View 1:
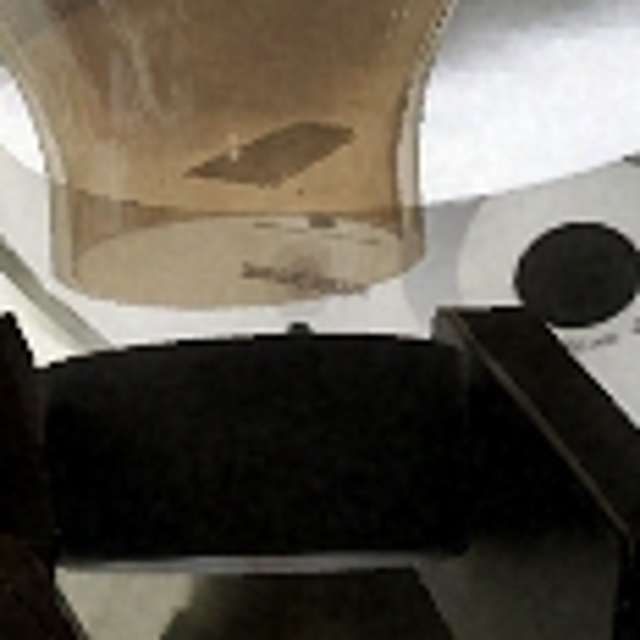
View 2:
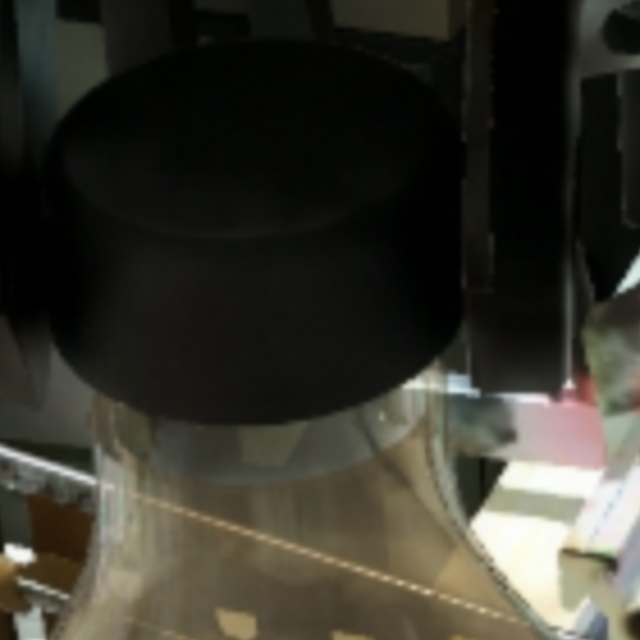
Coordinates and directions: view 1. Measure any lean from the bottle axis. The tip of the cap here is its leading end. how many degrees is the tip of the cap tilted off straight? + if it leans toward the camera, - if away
+5.5°
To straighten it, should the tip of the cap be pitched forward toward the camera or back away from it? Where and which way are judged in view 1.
The tip should be pitched back away from the camera.
